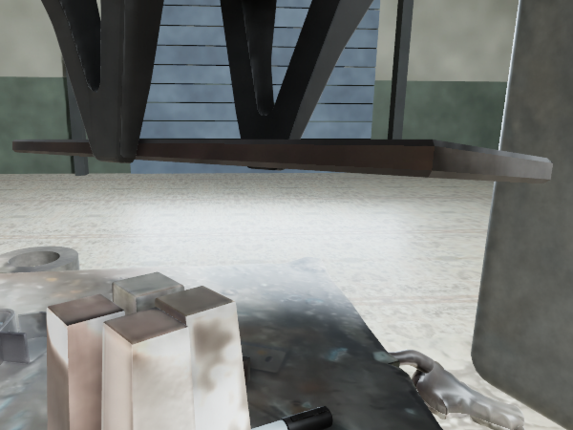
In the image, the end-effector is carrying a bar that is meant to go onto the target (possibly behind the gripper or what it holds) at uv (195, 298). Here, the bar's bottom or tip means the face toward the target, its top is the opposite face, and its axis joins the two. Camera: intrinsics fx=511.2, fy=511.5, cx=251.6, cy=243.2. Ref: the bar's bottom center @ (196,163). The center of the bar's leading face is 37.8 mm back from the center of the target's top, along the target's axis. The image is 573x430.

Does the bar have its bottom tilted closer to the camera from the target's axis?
Yes

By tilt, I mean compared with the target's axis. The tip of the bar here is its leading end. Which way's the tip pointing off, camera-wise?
Toward the camera.

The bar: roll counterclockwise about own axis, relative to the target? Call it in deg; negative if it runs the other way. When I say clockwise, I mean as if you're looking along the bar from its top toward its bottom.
1

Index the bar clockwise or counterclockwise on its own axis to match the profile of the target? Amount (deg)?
1 degree clockwise

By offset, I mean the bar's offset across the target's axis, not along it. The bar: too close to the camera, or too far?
Too close

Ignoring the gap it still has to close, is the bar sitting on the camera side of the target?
Yes

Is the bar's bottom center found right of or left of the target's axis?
Right

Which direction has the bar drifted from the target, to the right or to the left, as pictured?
It has drifted to the right.
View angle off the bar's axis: 90 degrees
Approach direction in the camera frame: [-0.01, 0.96, 0.27]
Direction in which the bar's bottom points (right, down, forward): [-0.06, 0.99, 0.15]
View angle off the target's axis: 68 degrees
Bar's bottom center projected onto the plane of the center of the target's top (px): (199,301)
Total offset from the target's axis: 2.5 mm
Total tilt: 8 degrees
